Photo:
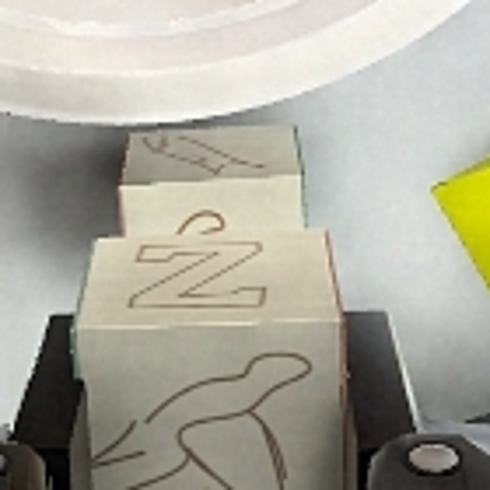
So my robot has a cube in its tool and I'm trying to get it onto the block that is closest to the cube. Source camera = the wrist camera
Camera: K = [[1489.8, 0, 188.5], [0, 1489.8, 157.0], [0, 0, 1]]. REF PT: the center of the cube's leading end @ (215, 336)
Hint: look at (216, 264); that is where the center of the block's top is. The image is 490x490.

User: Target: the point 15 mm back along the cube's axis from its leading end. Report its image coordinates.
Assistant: (214, 387)
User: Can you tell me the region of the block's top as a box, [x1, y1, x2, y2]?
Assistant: [116, 173, 313, 351]
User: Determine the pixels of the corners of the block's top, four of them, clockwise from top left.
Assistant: (116, 184), (305, 173), (313, 341), (130, 351)
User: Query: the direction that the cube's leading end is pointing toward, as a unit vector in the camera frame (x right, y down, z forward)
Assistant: [0.02, -0.30, 0.95]
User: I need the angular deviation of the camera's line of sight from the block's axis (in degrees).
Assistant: 22
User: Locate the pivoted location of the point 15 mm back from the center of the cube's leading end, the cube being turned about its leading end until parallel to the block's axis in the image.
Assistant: (214, 388)
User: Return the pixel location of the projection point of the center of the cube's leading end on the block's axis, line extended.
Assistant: (214, 399)
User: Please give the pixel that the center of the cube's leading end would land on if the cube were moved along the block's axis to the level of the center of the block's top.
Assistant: (216, 211)
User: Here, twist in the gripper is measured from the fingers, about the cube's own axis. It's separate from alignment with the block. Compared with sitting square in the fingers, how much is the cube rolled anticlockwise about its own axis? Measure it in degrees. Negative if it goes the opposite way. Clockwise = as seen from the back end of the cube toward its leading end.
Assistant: 1
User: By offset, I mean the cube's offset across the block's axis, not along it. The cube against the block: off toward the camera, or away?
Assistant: toward the camera
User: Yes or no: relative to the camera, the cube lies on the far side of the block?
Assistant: No
